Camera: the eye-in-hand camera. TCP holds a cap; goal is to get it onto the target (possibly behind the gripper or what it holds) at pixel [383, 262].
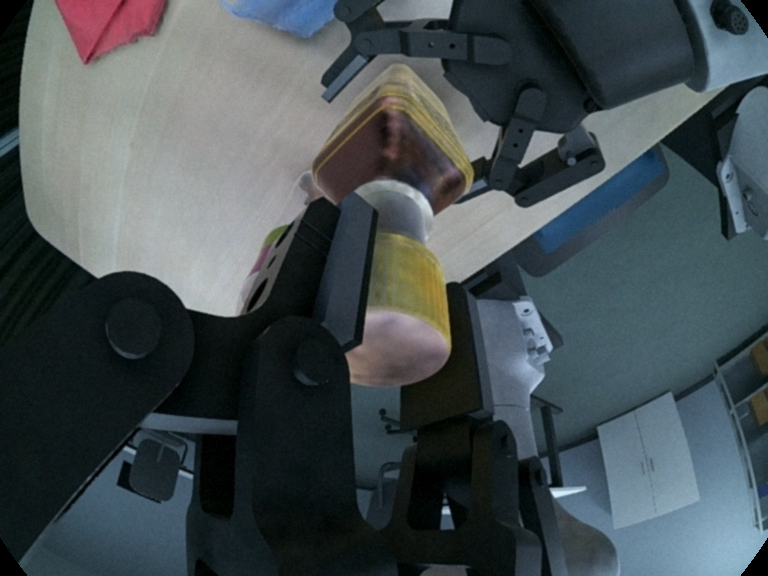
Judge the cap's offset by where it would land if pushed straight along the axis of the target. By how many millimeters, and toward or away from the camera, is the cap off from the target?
4.0 mm toward the camera.
